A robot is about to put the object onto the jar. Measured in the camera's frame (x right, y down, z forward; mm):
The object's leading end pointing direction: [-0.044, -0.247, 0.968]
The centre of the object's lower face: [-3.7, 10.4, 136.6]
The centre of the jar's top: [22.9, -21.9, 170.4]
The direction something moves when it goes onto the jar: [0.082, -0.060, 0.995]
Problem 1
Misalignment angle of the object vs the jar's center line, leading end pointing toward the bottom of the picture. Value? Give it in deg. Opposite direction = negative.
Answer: -11

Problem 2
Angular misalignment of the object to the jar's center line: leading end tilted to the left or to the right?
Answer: Left

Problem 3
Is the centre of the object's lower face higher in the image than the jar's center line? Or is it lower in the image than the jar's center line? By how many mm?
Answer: Lower, 30.2 mm

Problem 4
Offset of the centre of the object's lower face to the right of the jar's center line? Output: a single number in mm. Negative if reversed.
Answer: -23.6
